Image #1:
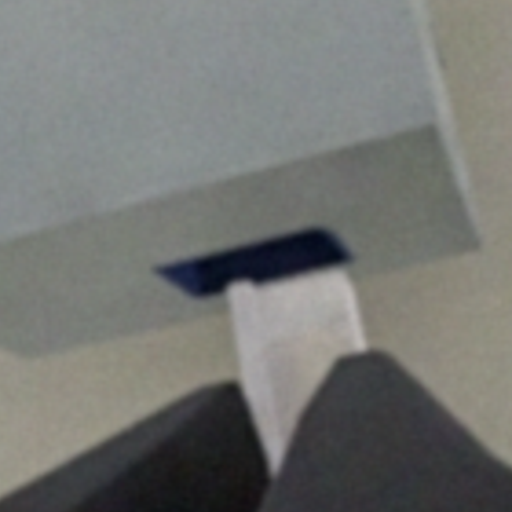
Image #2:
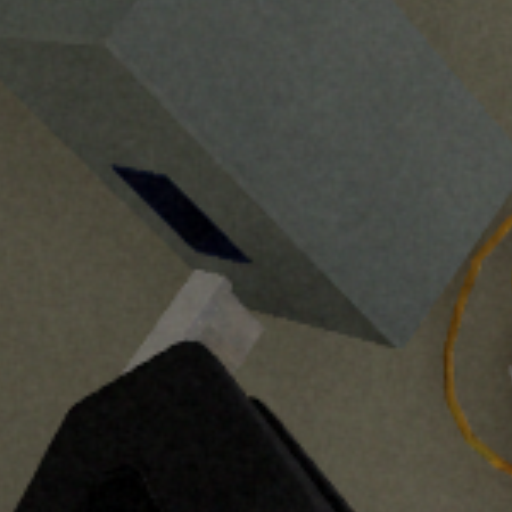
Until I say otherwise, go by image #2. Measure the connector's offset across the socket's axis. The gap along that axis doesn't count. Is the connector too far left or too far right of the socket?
right

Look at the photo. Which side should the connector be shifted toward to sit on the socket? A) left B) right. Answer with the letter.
A

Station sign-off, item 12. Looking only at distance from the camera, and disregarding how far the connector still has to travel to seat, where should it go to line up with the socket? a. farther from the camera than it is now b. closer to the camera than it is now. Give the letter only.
a

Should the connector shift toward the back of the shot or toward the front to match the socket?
Toward the back
